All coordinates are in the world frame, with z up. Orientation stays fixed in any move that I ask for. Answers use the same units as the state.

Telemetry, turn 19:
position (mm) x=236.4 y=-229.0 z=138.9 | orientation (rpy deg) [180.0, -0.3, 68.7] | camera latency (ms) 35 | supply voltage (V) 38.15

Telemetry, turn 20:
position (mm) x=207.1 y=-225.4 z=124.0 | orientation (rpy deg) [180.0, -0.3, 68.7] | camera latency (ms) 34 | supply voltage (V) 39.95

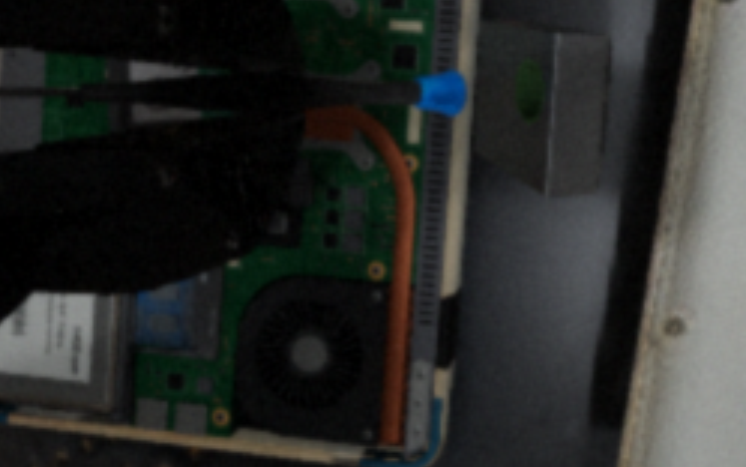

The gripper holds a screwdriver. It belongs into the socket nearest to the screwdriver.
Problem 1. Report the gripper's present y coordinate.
-225.4
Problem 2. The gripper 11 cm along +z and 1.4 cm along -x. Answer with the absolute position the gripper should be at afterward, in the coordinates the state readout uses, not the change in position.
x=193.1 y=-225.4 z=234.0
